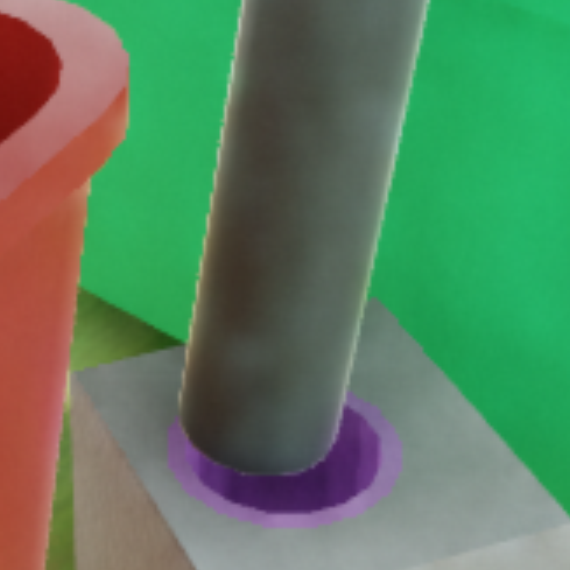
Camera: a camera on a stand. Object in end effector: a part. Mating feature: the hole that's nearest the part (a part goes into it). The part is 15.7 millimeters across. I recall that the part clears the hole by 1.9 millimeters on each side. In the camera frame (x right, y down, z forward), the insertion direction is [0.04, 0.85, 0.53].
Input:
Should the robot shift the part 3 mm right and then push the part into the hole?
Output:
Not yet. Swing the part's upper end 7° left, pivoting on its leading end. Then make that move, and slide it straight in.
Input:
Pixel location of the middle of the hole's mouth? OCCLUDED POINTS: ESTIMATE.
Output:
x=283, y=448
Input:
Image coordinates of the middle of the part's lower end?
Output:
x=254, y=433
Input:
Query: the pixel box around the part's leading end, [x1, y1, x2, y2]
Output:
[177, 386, 333, 484]
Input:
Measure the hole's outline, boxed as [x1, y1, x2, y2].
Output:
[186, 389, 383, 513]
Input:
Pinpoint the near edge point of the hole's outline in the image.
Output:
x=281, y=514
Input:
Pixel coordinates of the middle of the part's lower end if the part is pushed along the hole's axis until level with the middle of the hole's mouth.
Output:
x=254, y=446
